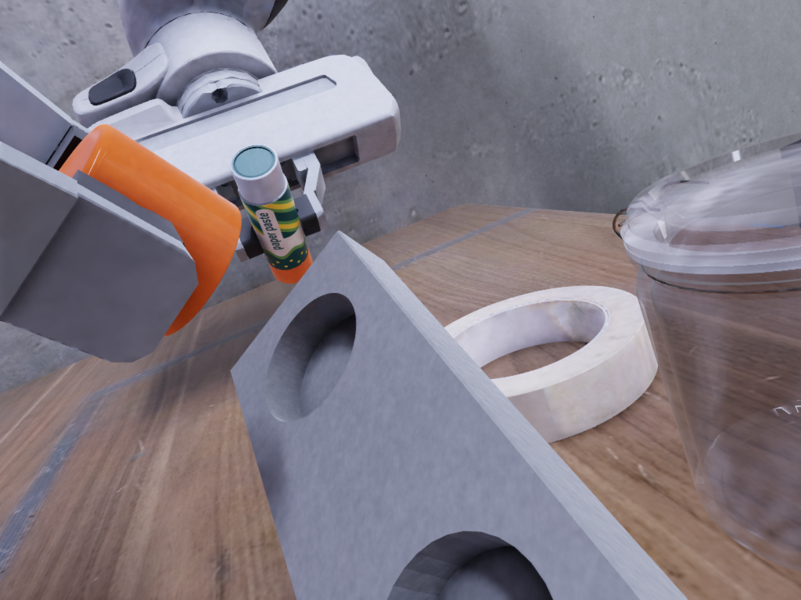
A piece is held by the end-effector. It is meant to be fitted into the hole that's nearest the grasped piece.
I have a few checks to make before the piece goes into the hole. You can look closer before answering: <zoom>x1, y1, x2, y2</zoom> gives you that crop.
<zoom>40, 0, 540, 500</zoom>
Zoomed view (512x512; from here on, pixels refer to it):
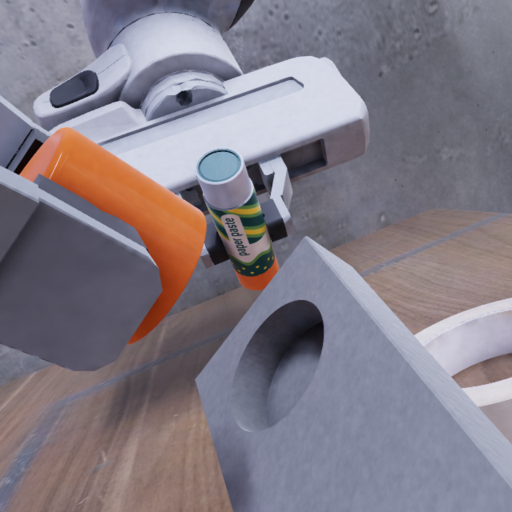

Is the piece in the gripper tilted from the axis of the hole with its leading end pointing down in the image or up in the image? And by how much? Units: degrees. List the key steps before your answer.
Leading end at [158, 275]
10 mm back along its center line: [105, 245]
If it were straight, that would be at [104, 246]
The difference has a component of 0.7 px up in the image
At about 6.17 px/mm, that's 0.7 / 6.17 = 0.1 mm
Its rear end leans asin(0.1 / 10) = 1° that way, so its leading end points down in the image
Answer: Down, 1 degree

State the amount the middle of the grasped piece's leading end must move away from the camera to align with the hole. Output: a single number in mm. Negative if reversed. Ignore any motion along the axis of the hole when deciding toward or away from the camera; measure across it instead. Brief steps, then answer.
Leading end at [158, 275], hole at [274, 363]
Gap along the axis ≈ 34.5 mm
Pushed straight in, it lands at [307, 354]
Its miss has a component of 24.3 px closer to the camera
Scale that way ≈ 2.49 px/mm
Offset = 24.3 / 2.49 = 9.8 mm
Answer: 9.8

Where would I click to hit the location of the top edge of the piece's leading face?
[197, 209]

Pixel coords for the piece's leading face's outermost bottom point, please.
[118, 343]

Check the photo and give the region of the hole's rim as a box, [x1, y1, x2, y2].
[231, 299, 324, 431]

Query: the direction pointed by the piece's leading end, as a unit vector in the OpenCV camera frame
[0.67, 0.45, 0.60]

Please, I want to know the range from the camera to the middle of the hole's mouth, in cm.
13.6 cm
